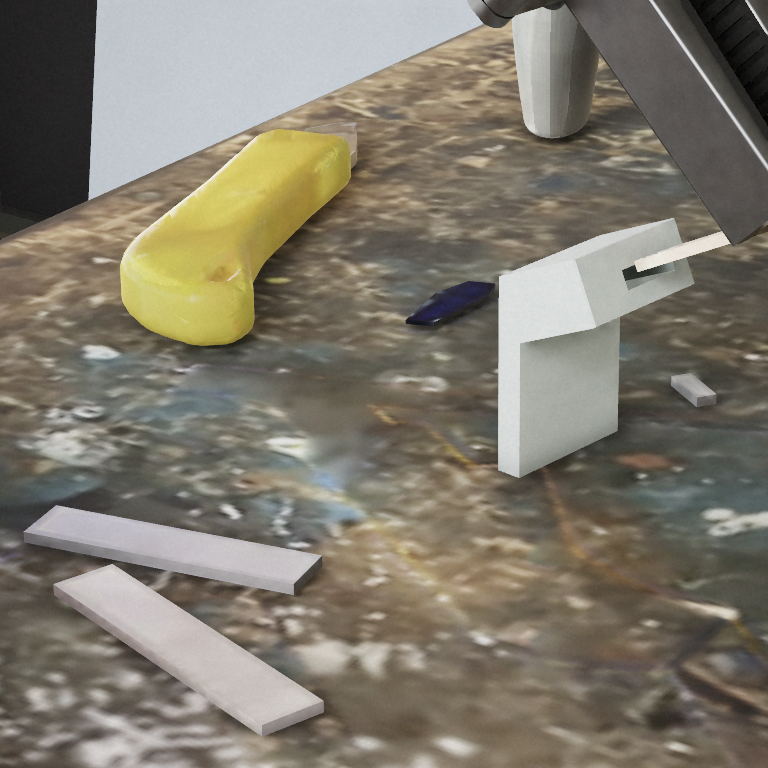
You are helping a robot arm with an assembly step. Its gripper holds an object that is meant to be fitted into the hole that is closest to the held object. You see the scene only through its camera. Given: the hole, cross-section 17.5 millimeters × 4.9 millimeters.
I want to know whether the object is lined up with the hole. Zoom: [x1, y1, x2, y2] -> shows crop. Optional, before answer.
[590, 180, 760, 350]
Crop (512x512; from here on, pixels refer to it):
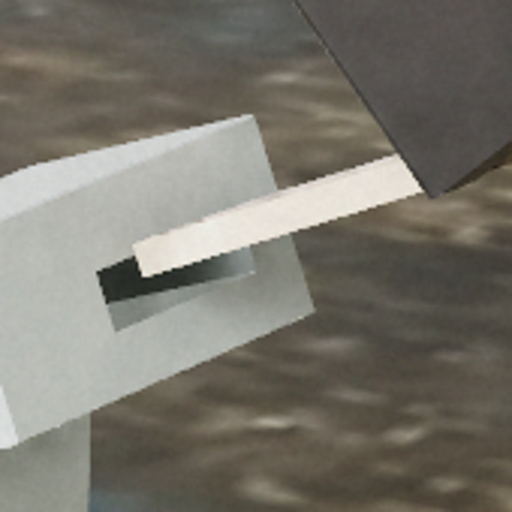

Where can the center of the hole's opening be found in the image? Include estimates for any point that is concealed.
[177, 271]

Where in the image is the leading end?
[200, 238]

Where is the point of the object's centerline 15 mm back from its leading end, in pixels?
[339, 194]

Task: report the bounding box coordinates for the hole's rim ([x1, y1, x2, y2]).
[95, 211, 256, 332]

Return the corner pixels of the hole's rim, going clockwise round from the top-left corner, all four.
[95, 271], [238, 211], [256, 271], [114, 332]

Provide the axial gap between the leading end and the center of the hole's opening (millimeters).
1.7

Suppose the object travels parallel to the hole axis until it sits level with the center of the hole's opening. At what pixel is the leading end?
[184, 241]

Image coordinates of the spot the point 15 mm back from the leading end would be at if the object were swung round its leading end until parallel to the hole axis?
[342, 206]

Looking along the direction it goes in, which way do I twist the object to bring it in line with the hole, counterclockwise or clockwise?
Twist it 2° counterclockwise.

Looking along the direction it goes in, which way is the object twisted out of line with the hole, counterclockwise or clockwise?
It's twisted 2° clockwise out of line.

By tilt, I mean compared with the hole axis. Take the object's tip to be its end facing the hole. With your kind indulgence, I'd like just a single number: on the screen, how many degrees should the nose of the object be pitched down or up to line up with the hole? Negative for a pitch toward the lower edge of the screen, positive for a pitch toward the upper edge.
+4°

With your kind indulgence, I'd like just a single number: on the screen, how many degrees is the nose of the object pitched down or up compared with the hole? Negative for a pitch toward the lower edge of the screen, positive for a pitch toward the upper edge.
-4°

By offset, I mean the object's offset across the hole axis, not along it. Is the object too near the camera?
No

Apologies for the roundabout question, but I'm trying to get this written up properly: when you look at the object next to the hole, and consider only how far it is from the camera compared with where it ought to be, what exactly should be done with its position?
Move it closer to the camera
